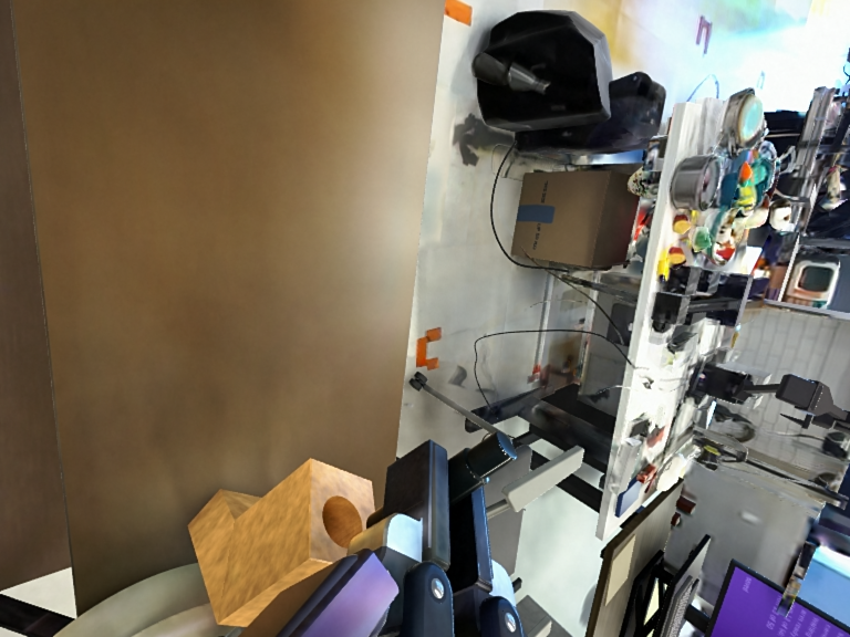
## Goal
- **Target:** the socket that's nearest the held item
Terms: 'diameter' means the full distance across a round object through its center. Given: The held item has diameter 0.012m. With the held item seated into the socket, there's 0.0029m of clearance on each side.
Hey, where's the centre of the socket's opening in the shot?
(343, 521)
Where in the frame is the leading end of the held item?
(378, 531)
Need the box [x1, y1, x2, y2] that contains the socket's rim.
[322, 496, 362, 548]
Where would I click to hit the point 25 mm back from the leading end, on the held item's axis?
(431, 495)
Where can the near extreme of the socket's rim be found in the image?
(326, 531)
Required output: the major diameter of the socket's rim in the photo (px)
55
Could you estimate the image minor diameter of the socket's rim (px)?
37
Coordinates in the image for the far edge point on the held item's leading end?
(387, 523)
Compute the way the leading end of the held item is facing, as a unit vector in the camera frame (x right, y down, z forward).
[-0.72, 0.62, 0.31]
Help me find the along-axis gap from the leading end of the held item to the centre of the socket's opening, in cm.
0.73
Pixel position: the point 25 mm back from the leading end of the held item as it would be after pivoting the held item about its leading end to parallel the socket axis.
(431, 494)
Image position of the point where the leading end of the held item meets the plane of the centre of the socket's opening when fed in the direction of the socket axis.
(364, 541)
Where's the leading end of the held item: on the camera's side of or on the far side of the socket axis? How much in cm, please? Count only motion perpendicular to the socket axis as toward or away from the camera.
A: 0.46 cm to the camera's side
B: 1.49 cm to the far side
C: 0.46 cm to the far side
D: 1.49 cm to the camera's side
C
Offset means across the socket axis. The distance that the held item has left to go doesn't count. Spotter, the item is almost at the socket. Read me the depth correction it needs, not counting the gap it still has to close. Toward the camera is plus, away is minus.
+4.6 mm
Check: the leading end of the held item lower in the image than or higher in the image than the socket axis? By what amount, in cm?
0.94 cm lower
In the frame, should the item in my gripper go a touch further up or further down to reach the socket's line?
up
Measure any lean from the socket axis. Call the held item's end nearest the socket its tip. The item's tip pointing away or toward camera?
away
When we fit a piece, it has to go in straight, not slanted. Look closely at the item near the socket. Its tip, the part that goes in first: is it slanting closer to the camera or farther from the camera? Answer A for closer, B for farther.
B
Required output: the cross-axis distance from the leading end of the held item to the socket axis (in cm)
1.05
